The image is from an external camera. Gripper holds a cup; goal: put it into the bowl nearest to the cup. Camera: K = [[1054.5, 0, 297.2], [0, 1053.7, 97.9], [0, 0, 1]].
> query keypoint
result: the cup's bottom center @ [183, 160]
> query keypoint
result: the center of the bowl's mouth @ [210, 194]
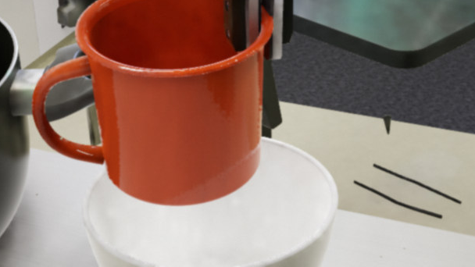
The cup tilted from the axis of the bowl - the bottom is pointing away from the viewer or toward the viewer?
Away
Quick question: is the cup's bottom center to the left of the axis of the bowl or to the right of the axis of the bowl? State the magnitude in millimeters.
13.2 mm left
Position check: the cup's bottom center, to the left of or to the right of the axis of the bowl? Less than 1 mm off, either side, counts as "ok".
Left
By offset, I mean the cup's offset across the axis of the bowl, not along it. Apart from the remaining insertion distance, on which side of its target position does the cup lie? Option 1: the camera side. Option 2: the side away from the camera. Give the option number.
2
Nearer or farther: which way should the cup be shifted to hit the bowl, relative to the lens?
Nearer
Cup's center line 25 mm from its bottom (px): [180, 119]
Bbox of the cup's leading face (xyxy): [106, 118, 259, 208]
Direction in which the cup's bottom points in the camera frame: [-0.01, 0.84, 0.54]
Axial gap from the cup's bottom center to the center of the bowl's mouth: 19.7 mm
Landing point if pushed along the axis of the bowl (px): [185, 193]
